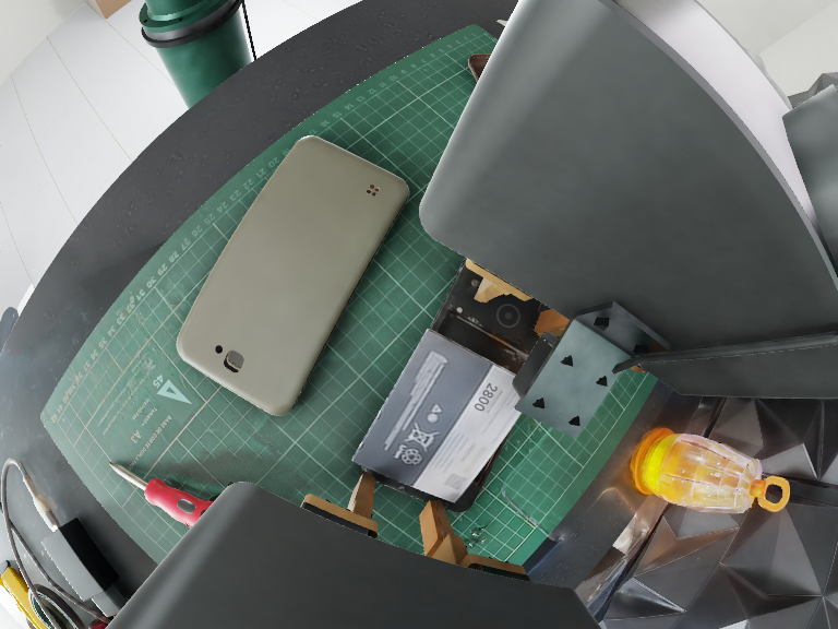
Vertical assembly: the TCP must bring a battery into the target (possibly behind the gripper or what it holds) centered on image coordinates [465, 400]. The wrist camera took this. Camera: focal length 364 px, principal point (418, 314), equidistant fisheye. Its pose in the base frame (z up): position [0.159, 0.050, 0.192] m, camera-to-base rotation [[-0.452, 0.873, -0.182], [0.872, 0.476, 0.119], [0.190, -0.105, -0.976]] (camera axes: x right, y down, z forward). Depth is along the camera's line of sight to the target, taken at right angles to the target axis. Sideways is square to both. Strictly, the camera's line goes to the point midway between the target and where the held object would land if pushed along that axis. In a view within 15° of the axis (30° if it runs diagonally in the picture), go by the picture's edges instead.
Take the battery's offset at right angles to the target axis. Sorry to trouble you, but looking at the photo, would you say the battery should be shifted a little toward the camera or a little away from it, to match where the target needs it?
away
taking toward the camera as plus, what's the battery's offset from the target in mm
+10.8 mm
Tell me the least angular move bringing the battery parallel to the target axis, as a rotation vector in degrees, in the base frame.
[-2, -20, 0]
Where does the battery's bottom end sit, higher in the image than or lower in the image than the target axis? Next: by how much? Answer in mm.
Lower, 16.5 mm
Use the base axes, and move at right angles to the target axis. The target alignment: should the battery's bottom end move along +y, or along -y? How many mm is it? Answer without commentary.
+y, 11.4 mm
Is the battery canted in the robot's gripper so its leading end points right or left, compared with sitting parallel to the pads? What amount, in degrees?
Unclear from this view: probably between 13.0 degrees left and 21.0 degrees right. I'd look again from closer, or from another side.
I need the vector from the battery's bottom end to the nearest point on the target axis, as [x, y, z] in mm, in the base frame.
[-16.1, 11.4, 0.0]
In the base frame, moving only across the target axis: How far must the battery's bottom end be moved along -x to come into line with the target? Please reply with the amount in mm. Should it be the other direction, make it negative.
16.1
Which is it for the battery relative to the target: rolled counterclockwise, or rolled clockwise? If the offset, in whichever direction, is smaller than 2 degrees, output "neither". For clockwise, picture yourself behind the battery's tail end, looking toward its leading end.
neither
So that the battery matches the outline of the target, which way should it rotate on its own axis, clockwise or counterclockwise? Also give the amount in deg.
0.0 degrees
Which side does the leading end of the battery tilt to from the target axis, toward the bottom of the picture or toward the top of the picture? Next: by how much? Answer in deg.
Up, 19.7 degrees
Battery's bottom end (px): (442, 424)
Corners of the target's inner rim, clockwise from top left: (449, 305), (541, 358), (479, 486), (379, 443)
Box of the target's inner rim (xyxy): [379, 305, 541, 486]
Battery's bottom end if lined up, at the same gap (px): (477, 404)
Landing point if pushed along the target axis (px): (433, 418)
